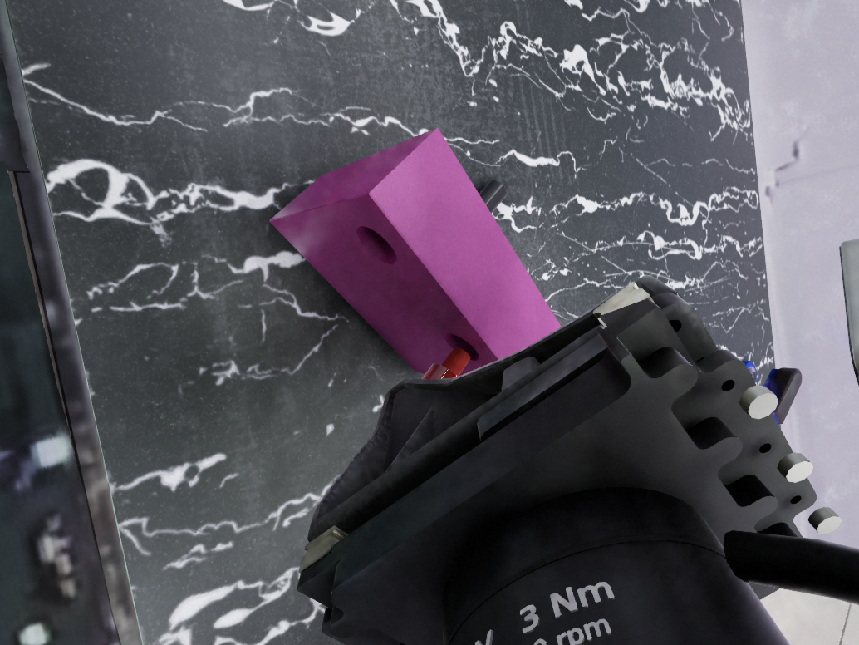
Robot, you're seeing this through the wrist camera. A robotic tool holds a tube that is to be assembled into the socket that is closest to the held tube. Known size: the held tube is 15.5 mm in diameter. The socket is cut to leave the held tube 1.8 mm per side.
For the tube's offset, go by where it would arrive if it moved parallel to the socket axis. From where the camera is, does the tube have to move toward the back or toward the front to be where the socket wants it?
back
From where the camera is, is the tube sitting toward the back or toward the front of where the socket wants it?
front
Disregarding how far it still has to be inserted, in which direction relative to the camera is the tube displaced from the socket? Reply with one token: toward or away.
toward
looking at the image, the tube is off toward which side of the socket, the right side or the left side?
the right side
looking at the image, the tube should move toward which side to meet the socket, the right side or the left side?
the left side
